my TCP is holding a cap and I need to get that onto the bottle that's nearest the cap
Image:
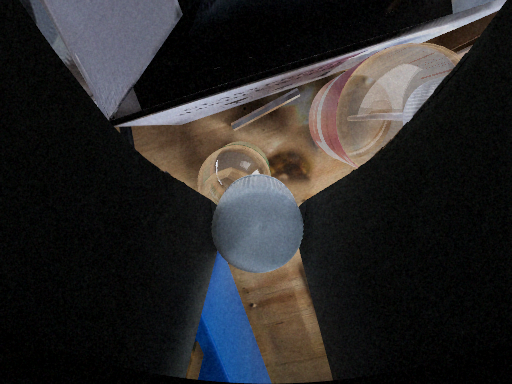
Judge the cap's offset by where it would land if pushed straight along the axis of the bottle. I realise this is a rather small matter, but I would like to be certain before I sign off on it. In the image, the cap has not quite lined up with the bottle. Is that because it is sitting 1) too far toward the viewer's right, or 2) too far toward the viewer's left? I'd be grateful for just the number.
1
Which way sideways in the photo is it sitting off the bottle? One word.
right
